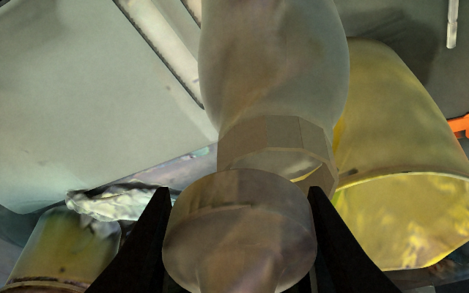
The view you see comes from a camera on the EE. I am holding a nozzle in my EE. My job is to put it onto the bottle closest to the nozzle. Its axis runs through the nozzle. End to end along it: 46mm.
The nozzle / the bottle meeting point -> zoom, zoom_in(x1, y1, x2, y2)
zoom_in(90, 3, 380, 293)
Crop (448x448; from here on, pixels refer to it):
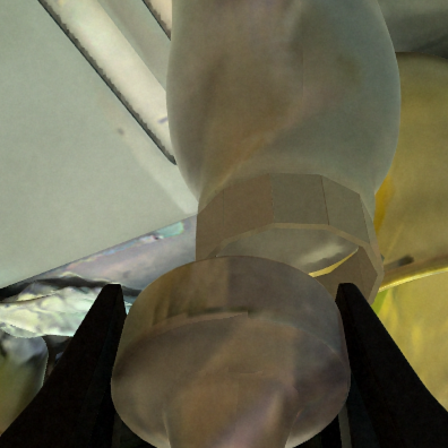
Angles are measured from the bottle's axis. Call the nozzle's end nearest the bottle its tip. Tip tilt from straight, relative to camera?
13° away from the camera.
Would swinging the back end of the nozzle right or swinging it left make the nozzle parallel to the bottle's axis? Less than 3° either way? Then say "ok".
ok
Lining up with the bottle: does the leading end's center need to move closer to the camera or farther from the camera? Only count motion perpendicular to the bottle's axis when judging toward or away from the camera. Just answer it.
closer
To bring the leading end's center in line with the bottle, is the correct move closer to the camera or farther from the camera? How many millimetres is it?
5.4 mm closer
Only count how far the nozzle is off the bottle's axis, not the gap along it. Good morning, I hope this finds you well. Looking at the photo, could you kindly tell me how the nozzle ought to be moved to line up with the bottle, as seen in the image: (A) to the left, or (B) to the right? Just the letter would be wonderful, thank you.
B
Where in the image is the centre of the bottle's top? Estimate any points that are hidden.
(287, 286)
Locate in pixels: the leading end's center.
(232, 332)
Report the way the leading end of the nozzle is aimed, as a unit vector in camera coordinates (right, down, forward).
[-0.02, -0.57, 0.82]
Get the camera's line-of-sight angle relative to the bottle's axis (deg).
53
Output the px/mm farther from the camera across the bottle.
2.9
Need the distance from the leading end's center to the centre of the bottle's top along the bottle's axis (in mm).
7.0
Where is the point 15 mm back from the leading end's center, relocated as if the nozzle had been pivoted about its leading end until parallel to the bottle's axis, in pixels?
(234, 400)
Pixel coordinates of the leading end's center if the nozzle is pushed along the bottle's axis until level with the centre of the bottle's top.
(231, 304)
